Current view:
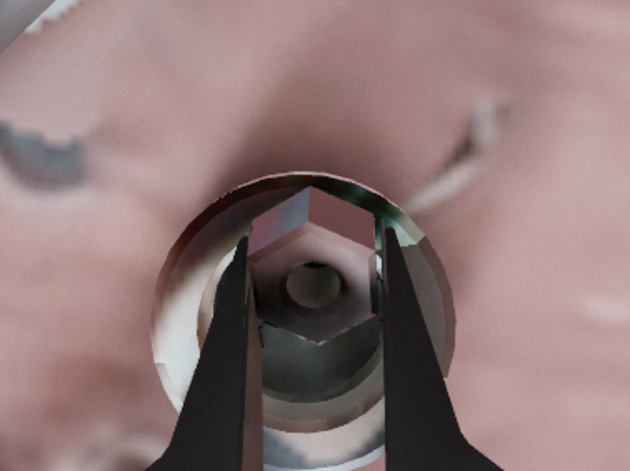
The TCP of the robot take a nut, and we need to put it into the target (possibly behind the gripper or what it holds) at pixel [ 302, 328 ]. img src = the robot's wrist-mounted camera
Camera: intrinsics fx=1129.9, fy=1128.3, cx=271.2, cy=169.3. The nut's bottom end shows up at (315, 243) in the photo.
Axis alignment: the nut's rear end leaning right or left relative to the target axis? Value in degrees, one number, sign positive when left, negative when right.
+1

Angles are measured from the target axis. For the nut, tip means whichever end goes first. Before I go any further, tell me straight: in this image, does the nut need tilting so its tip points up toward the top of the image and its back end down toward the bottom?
No

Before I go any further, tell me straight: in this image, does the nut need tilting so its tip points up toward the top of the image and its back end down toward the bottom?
No

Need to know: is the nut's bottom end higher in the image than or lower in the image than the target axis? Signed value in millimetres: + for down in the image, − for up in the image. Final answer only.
-11

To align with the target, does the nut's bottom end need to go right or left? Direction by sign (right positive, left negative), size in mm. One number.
-2

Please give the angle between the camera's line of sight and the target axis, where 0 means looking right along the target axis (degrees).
11°

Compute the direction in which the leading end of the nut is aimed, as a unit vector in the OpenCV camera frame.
[0.06, -0.44, 0.90]

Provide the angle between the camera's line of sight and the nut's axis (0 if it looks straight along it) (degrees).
30°

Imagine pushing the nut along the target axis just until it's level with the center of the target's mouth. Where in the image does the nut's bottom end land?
(316, 237)

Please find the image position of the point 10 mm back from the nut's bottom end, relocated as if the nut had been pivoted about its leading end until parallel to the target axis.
(315, 253)

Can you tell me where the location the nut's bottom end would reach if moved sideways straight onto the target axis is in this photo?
(301, 338)
